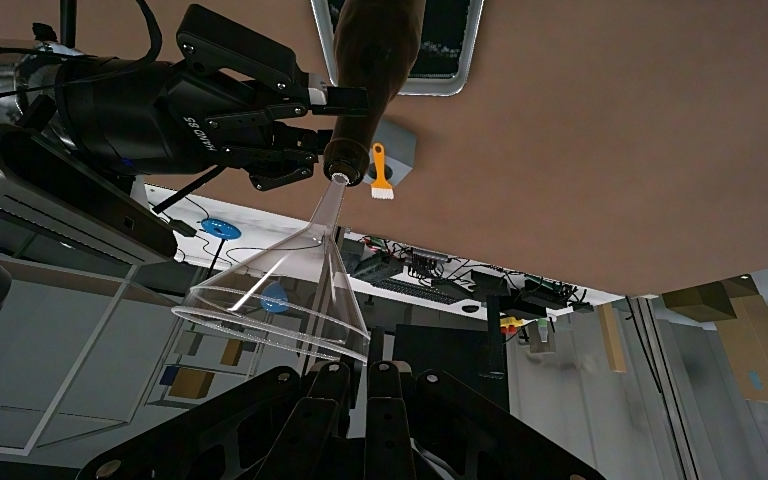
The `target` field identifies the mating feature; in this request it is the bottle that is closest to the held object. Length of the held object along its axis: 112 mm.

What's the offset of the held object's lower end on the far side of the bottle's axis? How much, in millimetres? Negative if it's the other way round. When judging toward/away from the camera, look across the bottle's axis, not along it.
3.0
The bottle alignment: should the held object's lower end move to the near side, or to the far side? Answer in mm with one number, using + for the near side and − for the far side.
3.0
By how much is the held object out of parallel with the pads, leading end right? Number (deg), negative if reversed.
12
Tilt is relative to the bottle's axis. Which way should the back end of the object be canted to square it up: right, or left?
It should be canted right.
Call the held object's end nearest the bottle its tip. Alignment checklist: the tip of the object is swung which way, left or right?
right
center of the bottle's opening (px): [342, 174]
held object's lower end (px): [340, 178]
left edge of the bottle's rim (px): [328, 169]
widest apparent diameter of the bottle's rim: 30 px
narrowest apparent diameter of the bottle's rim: 18 px
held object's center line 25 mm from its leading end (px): [329, 207]
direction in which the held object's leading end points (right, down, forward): [0.22, -0.86, 0.46]
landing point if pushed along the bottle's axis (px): [341, 176]
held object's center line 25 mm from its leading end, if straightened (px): [332, 208]
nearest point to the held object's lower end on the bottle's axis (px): [342, 176]
